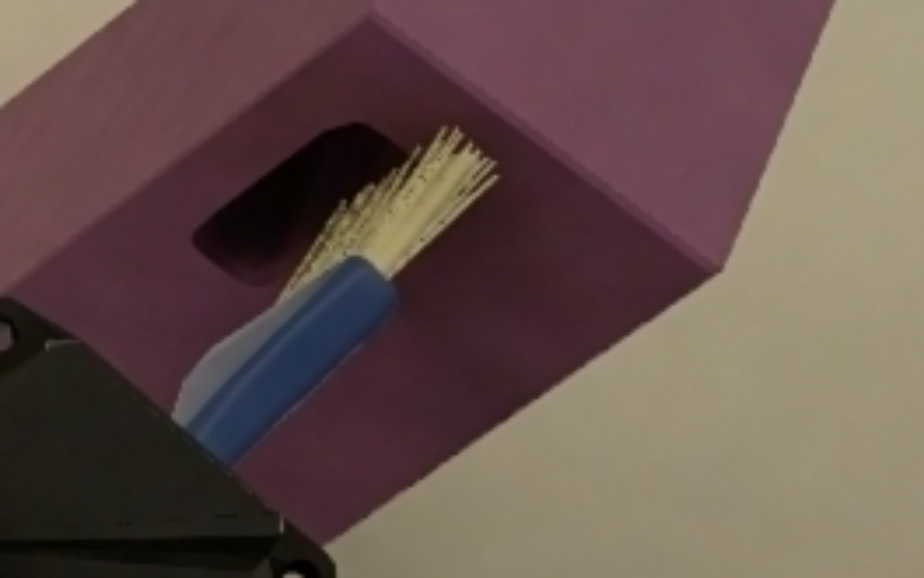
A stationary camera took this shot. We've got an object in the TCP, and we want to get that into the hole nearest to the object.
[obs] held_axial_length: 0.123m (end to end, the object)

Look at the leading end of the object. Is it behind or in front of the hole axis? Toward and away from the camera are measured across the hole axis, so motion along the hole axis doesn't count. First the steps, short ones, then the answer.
Leading end at (418, 189), hole at (305, 205)
Gap along the axis ≈ 1.3 mm
Pushed straight in, it lands at (424, 177)
Its miss has a component of 74.7 px toward the viewer
Scale that way ≈ 8.5 px/mm
Offset = 74.7 / 8.5 = 8.8 mm
Answer: in front

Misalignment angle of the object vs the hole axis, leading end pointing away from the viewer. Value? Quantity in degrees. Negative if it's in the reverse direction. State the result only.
3

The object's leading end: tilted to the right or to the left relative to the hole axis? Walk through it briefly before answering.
Leading end at (418, 189)
30 mm back along its center line: (211, 435)
If it were straight, that would be at (284, 490)
The difference has a component of 89.6 px to the left
At about 14.06 px/mm, that's 89.6 / 14.06 = 6.4 mm
Its rear end leans asin(6.4 / 30) = 12° that way, so its leading end points to the right
Answer: right
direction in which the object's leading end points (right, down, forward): [0.51, -0.57, 0.64]
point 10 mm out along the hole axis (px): (261, 303)
